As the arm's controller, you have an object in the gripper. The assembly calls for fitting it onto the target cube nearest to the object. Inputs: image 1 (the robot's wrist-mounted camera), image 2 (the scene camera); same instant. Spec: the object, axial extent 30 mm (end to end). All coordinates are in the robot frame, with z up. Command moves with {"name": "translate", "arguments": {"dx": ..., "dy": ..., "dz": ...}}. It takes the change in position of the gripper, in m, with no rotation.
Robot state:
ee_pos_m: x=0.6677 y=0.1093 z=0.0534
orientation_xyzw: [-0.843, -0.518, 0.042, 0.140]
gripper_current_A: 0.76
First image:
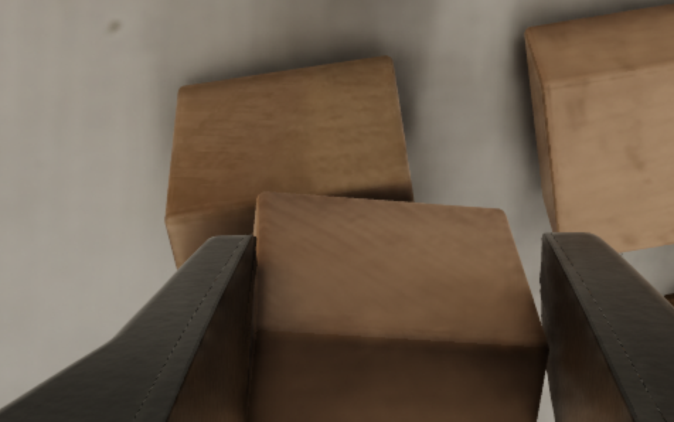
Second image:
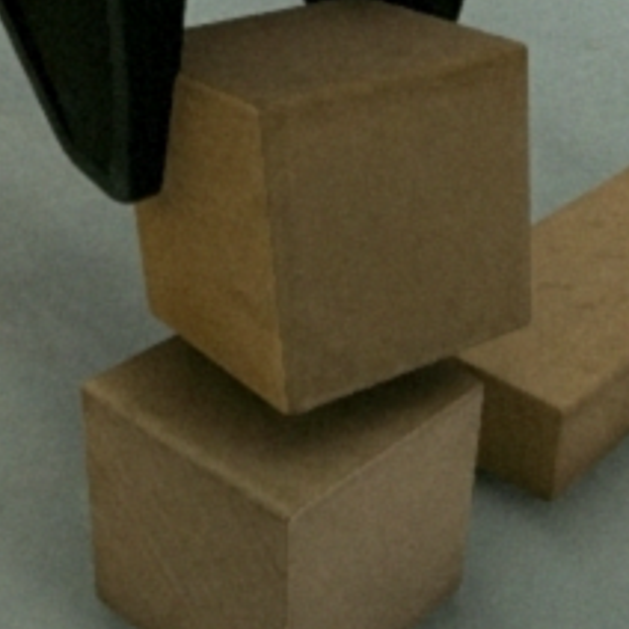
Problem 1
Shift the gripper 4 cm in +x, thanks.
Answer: {"name": "translate", "arguments": {"dx": 0.0400, "dy": 0.0000, "dz": 0.0000}}
